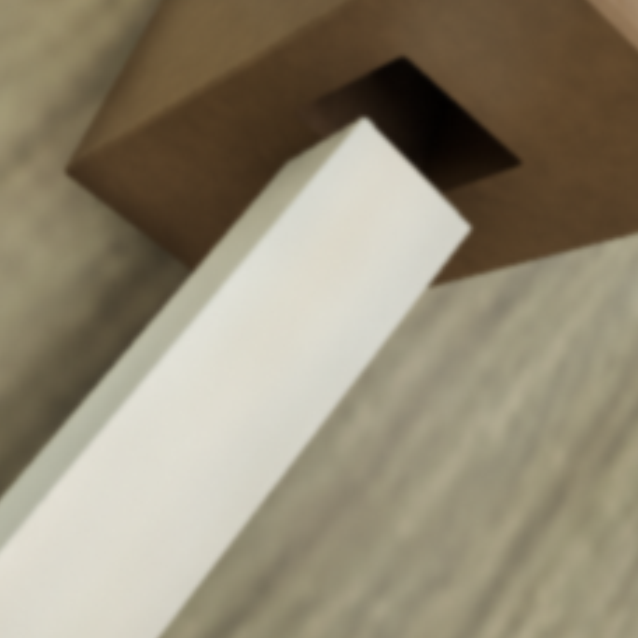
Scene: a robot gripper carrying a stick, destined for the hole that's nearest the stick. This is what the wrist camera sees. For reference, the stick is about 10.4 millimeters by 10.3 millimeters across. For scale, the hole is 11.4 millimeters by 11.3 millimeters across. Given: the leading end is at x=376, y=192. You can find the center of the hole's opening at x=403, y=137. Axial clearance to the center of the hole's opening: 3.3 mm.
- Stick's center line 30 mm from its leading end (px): x=104, y=528
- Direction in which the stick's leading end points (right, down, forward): [0.62, -0.72, 0.31]
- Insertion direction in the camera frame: [0.44, -0.82, 0.36]
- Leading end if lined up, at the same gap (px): x=386, y=174
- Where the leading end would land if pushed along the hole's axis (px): x=393, y=156
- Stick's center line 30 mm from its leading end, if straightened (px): x=197, y=586
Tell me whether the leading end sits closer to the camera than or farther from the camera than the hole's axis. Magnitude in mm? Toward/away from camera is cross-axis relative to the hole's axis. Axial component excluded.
Farther, 2.4 mm
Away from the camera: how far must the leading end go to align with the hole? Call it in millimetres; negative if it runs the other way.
-2.4
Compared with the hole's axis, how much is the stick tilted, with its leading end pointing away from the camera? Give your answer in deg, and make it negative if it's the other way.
0
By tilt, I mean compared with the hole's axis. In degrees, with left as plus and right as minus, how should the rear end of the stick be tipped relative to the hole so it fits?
-12°
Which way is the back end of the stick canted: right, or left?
It's canted left.
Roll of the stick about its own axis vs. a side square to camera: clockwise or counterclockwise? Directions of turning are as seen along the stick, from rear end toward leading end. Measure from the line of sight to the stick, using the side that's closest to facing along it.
Clockwise
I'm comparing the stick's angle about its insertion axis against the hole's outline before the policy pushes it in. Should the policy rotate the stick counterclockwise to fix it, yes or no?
No.
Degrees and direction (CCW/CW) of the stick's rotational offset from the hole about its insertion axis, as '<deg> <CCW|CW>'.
7 CCW
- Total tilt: 12°
